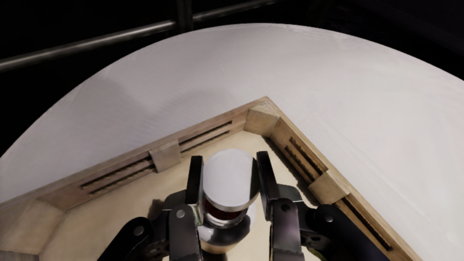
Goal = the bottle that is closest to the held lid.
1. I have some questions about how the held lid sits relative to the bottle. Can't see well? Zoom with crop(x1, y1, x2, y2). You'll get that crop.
crop(170, 130, 280, 240)
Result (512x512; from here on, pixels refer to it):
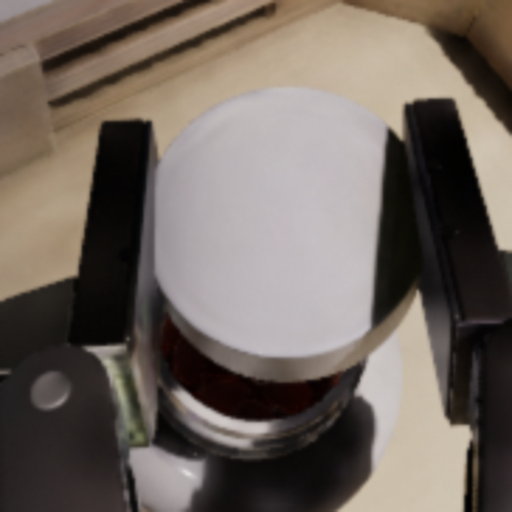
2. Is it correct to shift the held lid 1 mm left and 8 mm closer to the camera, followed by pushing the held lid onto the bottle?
No. Swing the held lid's top 8° right and 2° farther from the camera, pivoting on its bottom. Then make that move, and guide it straight on.
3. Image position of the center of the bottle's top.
(258,313)
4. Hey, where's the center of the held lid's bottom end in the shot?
(288,240)
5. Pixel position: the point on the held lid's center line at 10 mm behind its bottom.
(286,213)
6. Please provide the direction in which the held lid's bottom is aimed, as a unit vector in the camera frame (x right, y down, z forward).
[0.03, 0.58, 0.81]
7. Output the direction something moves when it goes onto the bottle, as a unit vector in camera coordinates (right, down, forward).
[-0.11, 0.58, 0.81]
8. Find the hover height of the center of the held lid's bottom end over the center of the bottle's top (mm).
12 mm
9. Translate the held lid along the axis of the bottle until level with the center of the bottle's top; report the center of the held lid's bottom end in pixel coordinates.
(279,269)
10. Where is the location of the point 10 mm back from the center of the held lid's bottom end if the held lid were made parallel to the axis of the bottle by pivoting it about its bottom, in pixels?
(296,213)
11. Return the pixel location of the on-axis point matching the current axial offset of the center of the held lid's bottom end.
(265,285)
